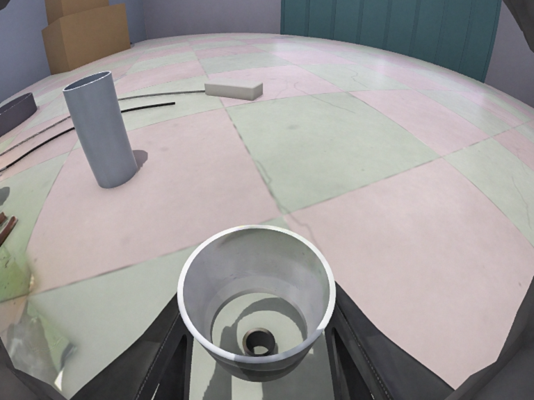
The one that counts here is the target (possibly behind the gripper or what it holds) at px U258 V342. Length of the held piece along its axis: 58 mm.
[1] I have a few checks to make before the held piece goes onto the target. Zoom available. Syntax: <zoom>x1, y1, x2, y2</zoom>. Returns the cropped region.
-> <zoom>190, 230, 360, 400</zoom>
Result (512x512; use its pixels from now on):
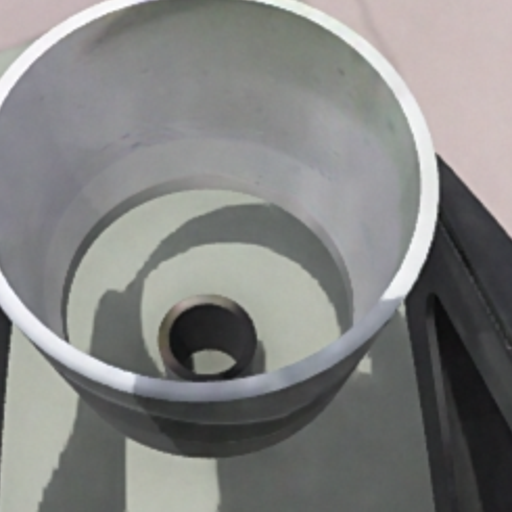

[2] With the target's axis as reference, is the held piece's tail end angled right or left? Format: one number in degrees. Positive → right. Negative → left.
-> 0

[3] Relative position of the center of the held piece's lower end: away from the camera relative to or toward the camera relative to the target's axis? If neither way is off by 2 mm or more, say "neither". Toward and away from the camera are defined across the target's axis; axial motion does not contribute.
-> away

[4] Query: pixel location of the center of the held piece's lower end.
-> (207, 312)

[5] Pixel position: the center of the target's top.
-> (207, 337)

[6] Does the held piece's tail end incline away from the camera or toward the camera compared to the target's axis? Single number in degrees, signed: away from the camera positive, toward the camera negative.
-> -1

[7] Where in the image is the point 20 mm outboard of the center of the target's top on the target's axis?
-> (204, 305)

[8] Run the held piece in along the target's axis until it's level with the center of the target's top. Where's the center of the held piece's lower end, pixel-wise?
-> (208, 321)

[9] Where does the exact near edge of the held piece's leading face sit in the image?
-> (218, 458)
